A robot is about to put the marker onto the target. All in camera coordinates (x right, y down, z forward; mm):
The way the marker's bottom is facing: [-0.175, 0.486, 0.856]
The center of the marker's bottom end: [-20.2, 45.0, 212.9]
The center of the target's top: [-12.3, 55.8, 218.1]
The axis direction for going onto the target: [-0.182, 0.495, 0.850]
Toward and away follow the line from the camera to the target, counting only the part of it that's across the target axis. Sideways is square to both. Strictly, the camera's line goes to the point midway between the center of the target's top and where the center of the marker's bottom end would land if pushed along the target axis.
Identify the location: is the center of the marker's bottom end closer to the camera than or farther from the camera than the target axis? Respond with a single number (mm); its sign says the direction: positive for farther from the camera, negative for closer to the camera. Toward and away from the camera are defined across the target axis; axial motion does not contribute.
3.2
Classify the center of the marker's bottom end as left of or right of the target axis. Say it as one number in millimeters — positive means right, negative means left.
-11.2
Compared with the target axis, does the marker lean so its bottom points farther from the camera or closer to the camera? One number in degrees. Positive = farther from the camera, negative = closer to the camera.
1
